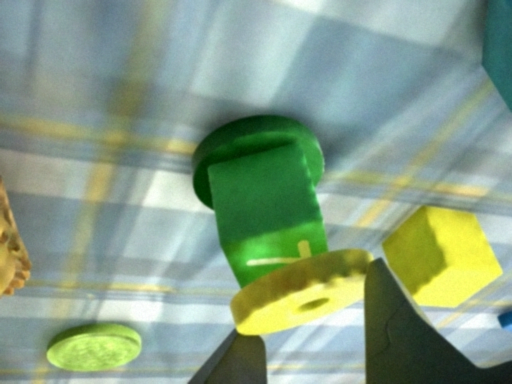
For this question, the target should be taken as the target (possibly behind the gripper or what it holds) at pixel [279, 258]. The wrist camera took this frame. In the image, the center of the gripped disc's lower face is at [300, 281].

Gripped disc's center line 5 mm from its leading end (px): [306, 297]
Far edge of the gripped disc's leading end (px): [302, 298]
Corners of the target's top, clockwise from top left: [218, 246], [324, 219], [333, 269], [241, 292]
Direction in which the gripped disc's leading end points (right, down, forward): [-0.32, -0.86, 0.41]
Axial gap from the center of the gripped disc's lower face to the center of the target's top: 8.1 mm
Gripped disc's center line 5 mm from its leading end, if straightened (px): [304, 296]
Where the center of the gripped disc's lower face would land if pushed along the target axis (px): [294, 257]

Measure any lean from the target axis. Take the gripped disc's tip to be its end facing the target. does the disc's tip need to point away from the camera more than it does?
yes

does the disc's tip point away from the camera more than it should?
no

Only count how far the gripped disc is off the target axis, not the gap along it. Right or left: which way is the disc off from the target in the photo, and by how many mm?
Right, 4.5 mm

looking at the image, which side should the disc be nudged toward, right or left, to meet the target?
left

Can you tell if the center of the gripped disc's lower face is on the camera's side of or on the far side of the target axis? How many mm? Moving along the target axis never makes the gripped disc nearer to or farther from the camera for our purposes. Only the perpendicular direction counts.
Far side, 1.6 mm

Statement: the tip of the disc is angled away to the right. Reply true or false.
false
